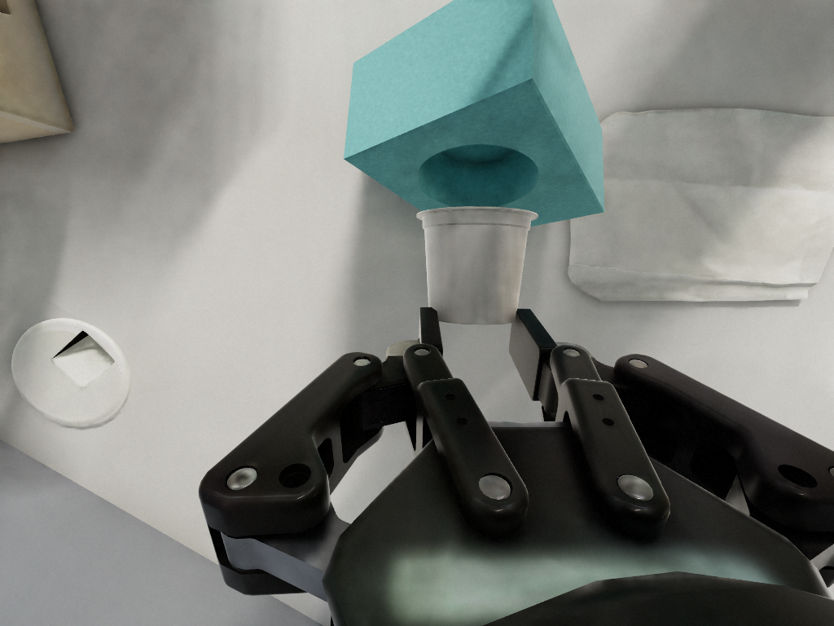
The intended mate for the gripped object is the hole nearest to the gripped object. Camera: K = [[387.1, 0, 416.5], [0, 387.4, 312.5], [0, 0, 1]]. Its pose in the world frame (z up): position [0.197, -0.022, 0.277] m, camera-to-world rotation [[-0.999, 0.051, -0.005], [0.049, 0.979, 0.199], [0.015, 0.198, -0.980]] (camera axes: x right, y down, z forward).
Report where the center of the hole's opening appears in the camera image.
(476, 181)

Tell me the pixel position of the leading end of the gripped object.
(475, 215)

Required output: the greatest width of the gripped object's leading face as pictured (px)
121 px

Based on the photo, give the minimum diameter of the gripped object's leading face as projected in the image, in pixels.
17 px

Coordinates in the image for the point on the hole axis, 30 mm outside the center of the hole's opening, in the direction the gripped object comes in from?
(474, 244)

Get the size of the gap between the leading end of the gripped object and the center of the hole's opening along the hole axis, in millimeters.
19.9 mm

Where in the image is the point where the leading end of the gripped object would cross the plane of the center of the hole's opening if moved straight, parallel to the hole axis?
(477, 172)

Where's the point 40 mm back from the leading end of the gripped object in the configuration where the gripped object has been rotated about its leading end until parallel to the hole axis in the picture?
(472, 308)

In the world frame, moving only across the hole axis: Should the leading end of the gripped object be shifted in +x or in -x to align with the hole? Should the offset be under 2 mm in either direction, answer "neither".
neither

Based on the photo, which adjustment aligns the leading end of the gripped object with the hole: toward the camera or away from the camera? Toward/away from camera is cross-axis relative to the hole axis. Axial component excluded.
Away

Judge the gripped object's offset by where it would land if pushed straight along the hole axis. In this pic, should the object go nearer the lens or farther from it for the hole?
Farther

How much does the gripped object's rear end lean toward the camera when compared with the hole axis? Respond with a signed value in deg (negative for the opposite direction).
-17.2

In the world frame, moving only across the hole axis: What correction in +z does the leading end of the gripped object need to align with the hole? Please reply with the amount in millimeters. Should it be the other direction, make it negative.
-6.3

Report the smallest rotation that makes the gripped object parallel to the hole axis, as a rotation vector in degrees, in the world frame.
[17, -1, -2]

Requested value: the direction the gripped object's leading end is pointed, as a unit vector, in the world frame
[-0.07, -0.99, -0.09]
